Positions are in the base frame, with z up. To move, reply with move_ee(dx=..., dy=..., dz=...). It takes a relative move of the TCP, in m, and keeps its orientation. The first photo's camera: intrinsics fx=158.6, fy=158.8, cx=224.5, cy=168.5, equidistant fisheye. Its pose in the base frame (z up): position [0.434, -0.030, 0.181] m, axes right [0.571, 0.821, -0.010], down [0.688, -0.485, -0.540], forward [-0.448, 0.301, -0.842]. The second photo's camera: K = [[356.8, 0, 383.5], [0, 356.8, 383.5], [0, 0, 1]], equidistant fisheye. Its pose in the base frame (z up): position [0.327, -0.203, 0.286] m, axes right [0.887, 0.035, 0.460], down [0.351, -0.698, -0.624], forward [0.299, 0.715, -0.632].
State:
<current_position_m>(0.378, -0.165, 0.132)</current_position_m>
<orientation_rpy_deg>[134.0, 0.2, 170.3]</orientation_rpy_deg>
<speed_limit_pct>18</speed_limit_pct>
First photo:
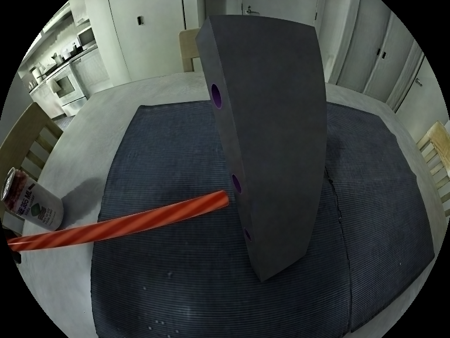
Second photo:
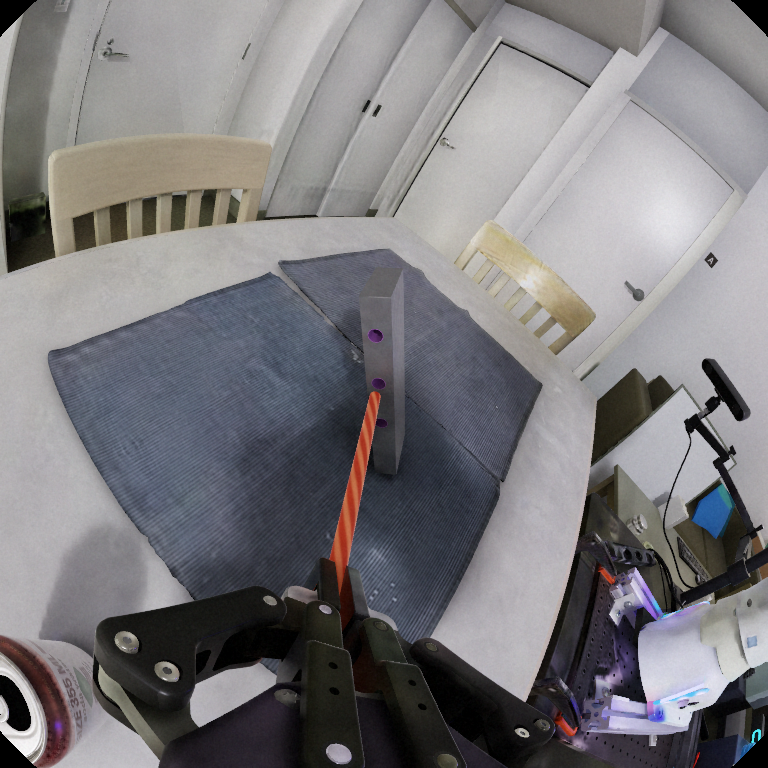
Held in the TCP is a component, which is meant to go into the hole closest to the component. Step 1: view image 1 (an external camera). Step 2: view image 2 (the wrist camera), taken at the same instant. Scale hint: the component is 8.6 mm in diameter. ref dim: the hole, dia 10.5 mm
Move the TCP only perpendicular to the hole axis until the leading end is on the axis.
move_ee(dx=-0.002, dy=0.000, dz=0.006)
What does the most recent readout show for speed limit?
18%
